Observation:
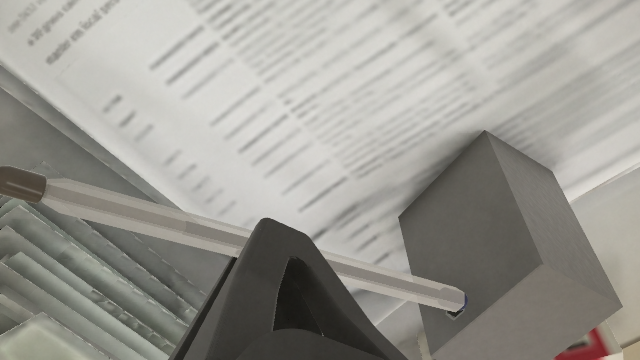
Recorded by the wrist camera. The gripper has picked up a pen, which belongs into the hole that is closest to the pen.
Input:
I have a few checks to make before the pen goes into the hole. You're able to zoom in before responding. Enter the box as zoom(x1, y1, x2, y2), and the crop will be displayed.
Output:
zoom(340, 160, 540, 360)
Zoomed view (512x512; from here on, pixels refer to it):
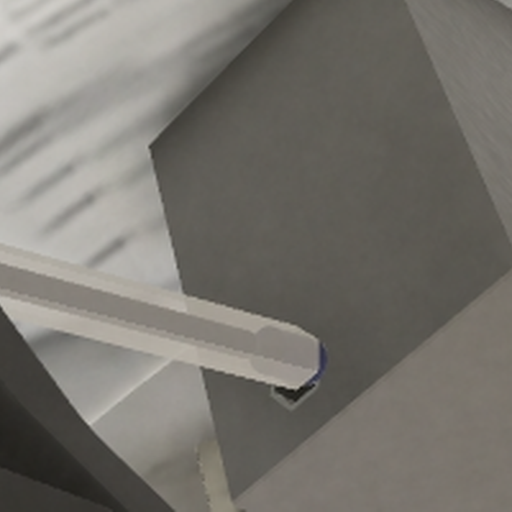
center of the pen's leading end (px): (309, 361)
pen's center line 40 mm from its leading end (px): (67, 297)
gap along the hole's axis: 9.2 mm
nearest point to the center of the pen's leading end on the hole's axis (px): (244, 348)
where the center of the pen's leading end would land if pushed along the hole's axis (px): (364, 386)

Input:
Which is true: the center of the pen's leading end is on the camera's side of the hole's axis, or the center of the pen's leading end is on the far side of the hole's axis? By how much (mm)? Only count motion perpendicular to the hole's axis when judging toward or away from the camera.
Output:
camera's side, 13.2 mm

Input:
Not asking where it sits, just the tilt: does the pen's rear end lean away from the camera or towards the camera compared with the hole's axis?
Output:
towards

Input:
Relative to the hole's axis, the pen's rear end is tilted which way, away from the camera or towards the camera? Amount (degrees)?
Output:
towards, 10.0°

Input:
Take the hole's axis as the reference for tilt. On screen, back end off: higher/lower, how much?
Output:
Lower, 7.2°
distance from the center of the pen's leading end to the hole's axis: 13.4 mm
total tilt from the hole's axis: 12.3°
